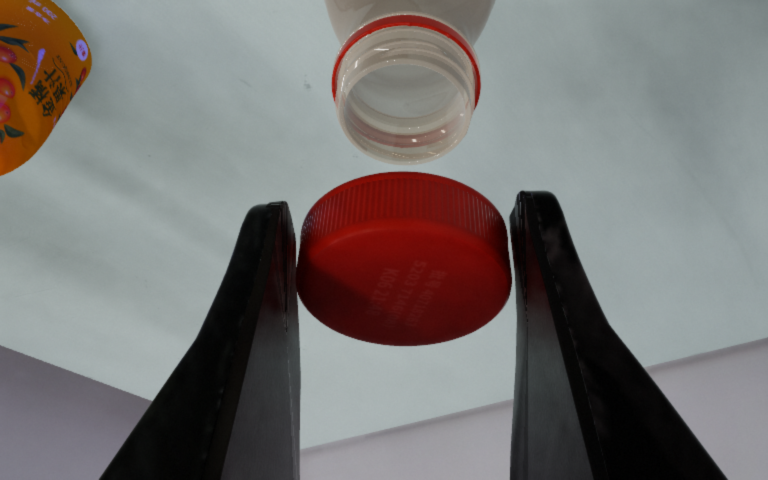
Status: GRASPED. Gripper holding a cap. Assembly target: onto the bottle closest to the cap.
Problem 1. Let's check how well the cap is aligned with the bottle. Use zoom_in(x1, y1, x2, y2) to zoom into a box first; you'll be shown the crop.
zoom_in(300, 0, 700, 400)
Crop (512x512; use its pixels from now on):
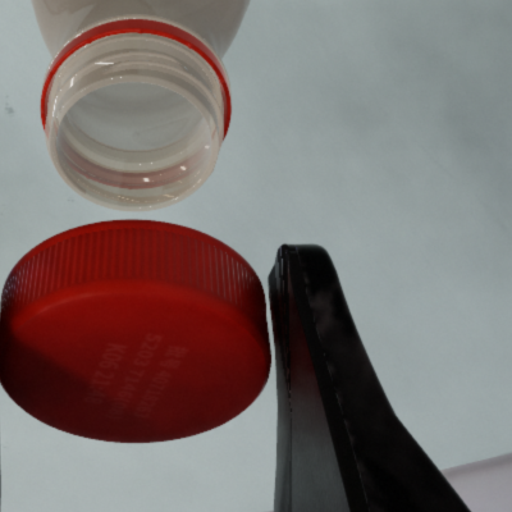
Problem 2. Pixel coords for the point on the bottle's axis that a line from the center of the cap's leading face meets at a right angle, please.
[124, 336]
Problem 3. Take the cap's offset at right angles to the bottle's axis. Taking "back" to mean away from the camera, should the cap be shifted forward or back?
back
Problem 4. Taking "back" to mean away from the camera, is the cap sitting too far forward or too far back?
too far forward
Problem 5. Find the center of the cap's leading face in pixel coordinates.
[132, 314]
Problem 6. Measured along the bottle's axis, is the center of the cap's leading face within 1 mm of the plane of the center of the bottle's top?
no
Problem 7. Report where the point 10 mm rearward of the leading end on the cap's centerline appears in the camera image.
[131, 368]
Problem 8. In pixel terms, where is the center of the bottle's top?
[133, 150]
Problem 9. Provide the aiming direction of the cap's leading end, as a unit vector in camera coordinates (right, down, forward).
[0.03, -0.77, 0.64]
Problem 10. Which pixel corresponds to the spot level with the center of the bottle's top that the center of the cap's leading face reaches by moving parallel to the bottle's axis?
[139, 126]
